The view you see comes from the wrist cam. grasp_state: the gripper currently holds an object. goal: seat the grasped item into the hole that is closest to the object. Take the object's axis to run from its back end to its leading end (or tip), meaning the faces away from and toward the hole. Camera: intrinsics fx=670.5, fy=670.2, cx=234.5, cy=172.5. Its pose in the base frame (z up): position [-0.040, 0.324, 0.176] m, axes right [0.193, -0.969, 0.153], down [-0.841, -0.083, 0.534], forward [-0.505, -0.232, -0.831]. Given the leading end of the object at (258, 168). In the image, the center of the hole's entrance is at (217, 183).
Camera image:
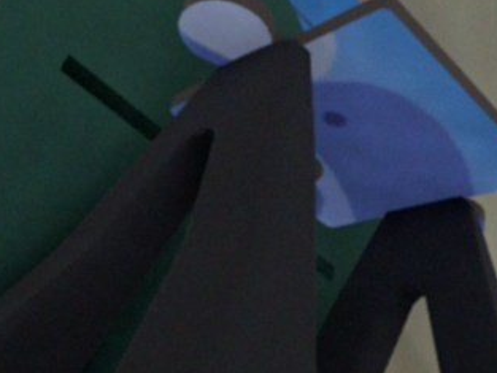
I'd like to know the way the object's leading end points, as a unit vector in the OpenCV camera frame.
[-0.69, 0.23, 0.69]
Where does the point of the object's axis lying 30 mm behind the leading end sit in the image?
(412, 117)
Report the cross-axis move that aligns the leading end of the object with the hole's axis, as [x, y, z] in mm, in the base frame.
[0.0, 2.5, 2.1]
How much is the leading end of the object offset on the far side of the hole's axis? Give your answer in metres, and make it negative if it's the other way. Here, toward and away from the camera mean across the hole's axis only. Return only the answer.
+0.0032
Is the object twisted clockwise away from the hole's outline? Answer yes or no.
No
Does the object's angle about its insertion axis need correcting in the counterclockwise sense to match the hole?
No.
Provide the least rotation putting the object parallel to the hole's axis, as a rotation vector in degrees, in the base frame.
[0, 0, 0]
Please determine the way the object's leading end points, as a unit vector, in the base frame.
[-0.67, 0.49, -0.56]
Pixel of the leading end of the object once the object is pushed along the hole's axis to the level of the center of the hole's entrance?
(229, 177)
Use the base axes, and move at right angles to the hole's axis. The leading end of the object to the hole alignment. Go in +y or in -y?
+y
